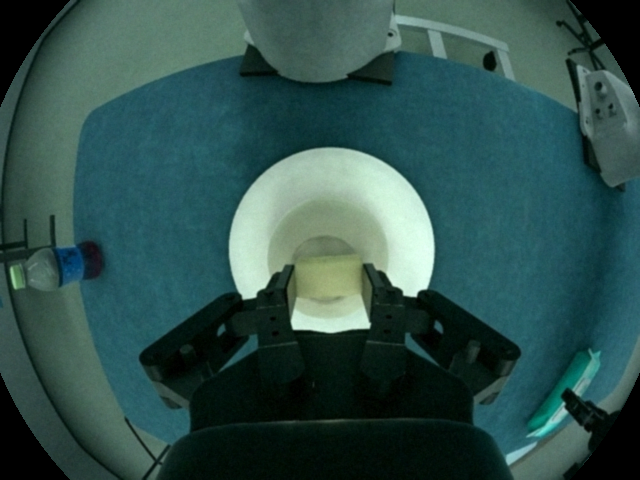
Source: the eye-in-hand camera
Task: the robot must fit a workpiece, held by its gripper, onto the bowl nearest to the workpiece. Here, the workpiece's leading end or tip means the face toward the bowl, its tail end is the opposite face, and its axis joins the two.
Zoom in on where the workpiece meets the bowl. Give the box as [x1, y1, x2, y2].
[250, 180, 400, 330]
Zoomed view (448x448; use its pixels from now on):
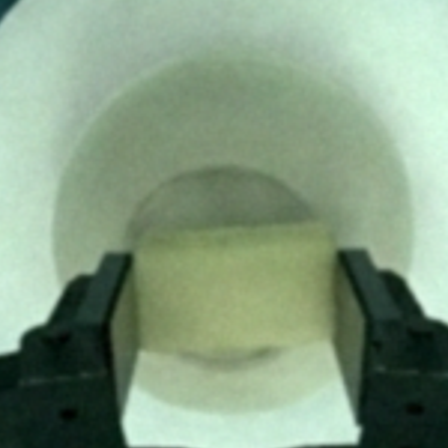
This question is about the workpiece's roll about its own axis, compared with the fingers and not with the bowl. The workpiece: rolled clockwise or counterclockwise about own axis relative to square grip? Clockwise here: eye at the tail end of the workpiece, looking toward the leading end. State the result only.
counterclockwise
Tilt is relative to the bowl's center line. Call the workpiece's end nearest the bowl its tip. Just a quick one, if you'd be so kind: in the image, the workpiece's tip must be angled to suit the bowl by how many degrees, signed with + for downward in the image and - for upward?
+5.5°
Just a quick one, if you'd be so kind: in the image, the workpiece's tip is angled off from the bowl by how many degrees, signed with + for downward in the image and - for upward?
-5.5°
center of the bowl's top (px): (221, 270)
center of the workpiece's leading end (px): (234, 276)
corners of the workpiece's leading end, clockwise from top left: (136, 231), (326, 219), (329, 317), (146, 329)
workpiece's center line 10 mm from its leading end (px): (235, 291)
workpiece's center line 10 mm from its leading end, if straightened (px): (232, 287)
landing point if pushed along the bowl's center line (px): (237, 266)
